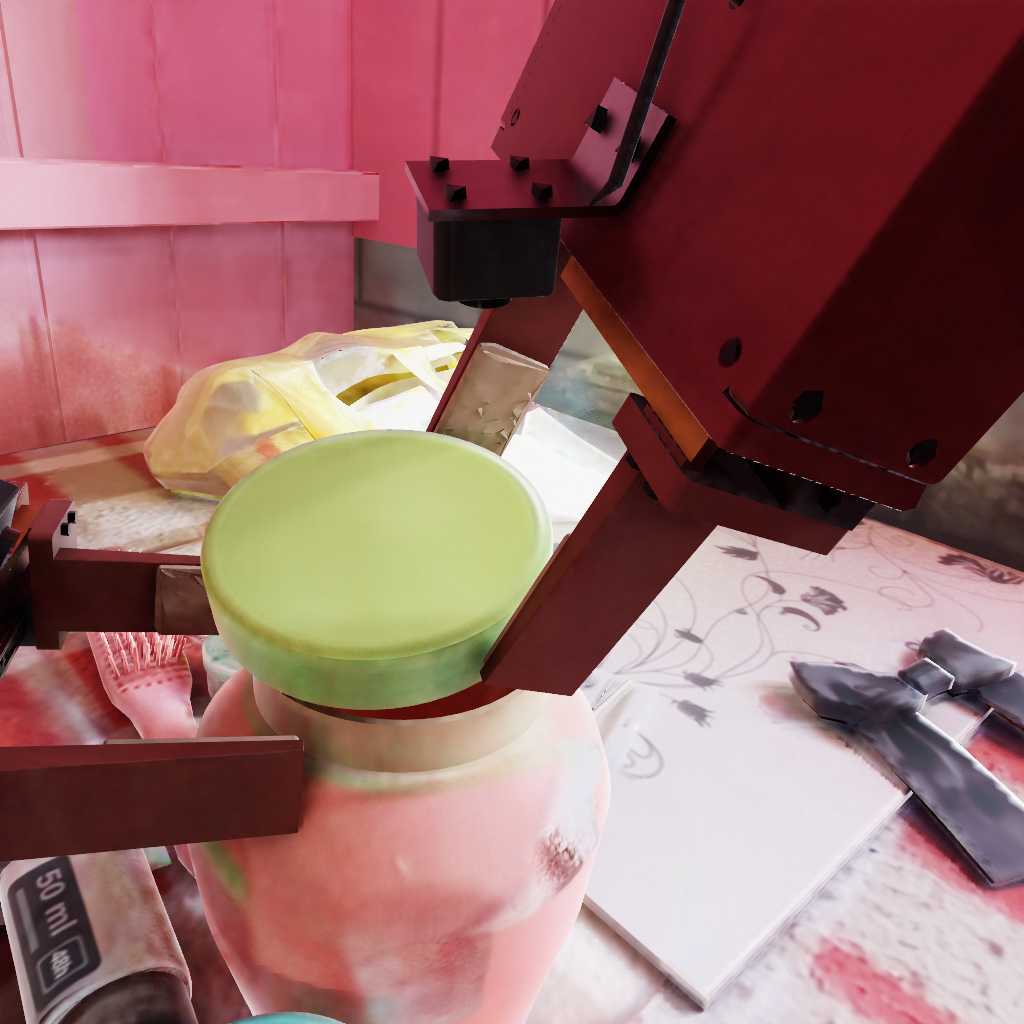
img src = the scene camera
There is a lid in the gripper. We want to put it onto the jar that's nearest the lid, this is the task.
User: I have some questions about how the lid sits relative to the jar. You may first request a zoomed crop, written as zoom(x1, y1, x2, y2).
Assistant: zoom(90, 360, 700, 970)
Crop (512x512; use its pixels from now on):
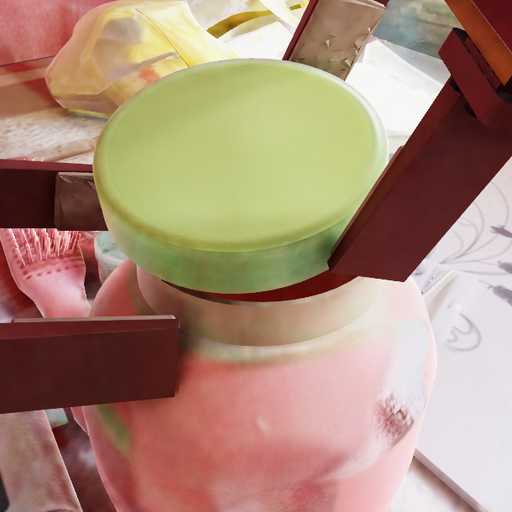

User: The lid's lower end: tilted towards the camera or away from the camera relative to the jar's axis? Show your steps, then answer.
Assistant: Lower end at (247, 178)
10 mm back along its center line: (245, 154)
If it were straight, that would be at (247, 149)
The difference has a component of 4.1 px towards the camera
At about 1.5 px/mm, that's 4.1 / 1.5 = 2.7 mm
Its upper end leans asin(2.7 / 10) = 16° that way, so its lower end points away from the camera
=> away

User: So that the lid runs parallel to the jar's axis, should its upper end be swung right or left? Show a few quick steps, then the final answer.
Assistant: Lower end at (247, 178)
10 mm back along its center line: (245, 154)
If it were straight, that would be at (247, 149)
The difference has a component of 2.3 px left
At about 3.42 px/mm, that's 2.3 / 3.42 = 0.7 mm
Its upper end leans asin(0.7 / 10) = 4° that way, so its lower end points right
=> right

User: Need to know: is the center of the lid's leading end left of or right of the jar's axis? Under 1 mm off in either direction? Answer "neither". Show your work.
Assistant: Lower end at (247, 178), jar at (265, 226)
Gap along the axis ≈ 16.9 mm
Pushed straight on, it lands at (246, 226)
Its miss has a component of 18.5 px left
Scale that way ≈ 3.22 px/mm
Offset = 18.5 / 3.22 = 5.7 mm
=> left

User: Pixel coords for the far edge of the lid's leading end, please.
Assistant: (248, 94)

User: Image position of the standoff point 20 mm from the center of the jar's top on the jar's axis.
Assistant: (266, 169)

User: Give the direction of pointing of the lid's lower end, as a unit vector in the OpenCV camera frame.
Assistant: [-0.04, 0.76, 0.65]
